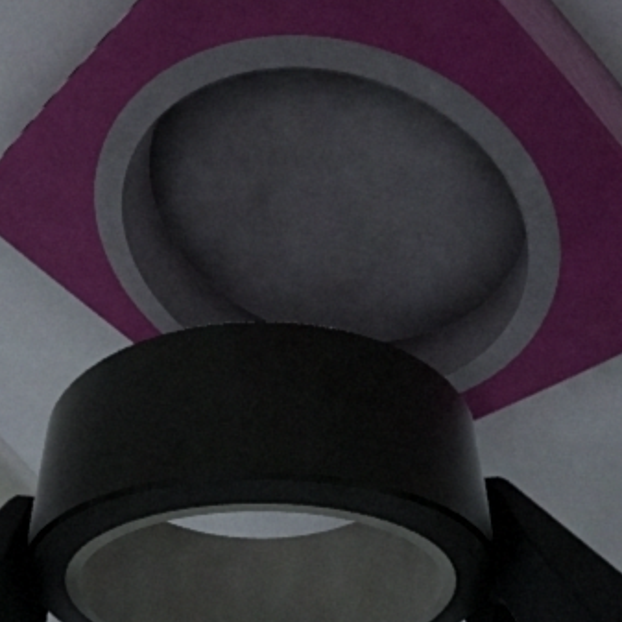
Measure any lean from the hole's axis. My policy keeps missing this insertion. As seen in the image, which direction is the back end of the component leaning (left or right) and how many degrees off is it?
Right, 15 degrees

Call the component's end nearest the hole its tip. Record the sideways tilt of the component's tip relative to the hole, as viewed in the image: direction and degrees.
Left, 15°

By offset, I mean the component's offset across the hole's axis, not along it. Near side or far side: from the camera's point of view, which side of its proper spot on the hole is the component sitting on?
Far side

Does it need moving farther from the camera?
No.

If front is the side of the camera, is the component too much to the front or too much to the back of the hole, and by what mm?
Too much to the back, 12.2 mm.
